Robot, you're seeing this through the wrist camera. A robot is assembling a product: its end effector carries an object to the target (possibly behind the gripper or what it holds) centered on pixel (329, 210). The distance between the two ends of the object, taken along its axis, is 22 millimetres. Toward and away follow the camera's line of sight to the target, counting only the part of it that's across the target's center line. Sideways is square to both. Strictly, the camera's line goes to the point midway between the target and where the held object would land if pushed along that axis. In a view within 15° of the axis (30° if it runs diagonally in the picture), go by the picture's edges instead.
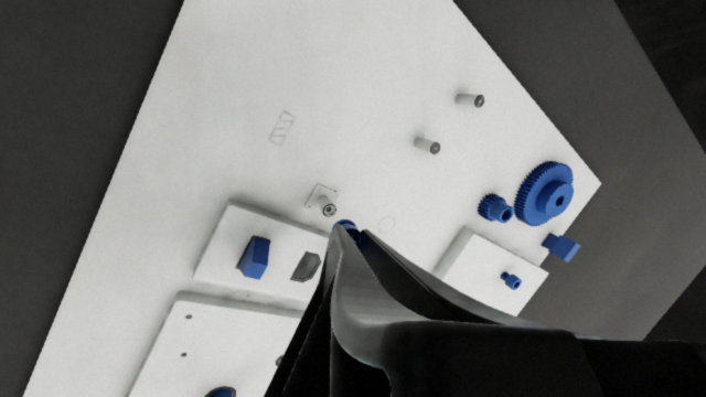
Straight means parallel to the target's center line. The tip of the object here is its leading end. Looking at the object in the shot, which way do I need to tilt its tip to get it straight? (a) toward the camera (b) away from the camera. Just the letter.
a
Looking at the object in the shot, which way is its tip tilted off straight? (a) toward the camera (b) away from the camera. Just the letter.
b
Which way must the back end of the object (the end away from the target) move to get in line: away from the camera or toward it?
Away from the camera
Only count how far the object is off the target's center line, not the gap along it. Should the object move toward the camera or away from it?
toward
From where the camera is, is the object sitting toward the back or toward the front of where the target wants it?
back
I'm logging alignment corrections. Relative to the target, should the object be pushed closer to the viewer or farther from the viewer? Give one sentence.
It should be pushed closer to the viewer.
